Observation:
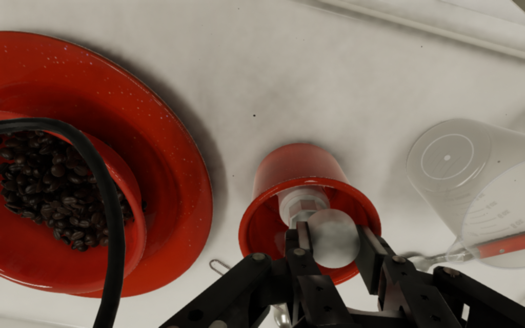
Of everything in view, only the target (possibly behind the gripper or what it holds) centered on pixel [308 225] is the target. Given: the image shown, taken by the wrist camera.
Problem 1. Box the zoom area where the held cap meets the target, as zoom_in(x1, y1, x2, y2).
zoom_in(260, 170, 380, 290)
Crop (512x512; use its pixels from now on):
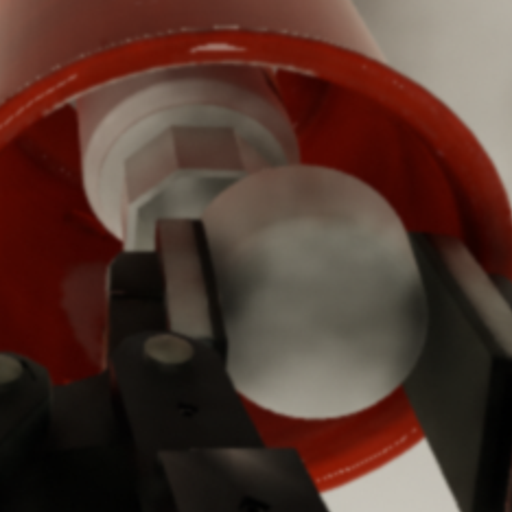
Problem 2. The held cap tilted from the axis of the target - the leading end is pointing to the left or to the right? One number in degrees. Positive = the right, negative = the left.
0
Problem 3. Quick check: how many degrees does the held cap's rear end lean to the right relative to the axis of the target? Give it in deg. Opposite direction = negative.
0
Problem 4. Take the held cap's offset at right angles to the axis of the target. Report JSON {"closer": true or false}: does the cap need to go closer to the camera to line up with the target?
{"closer": false}
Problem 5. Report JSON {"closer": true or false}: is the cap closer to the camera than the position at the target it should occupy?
{"closer": true}
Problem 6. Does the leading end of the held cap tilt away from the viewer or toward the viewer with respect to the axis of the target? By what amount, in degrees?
Away, 11°
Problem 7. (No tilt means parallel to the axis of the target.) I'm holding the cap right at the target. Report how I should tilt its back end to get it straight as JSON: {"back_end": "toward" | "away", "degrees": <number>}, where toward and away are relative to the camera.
{"back_end": "away", "degrees": 11}
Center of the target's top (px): (205, 234)
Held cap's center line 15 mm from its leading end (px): (315, 325)
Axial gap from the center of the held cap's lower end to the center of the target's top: 14.4 mm
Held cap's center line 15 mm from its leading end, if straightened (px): (320, 342)
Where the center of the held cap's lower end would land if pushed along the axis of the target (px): (278, 206)
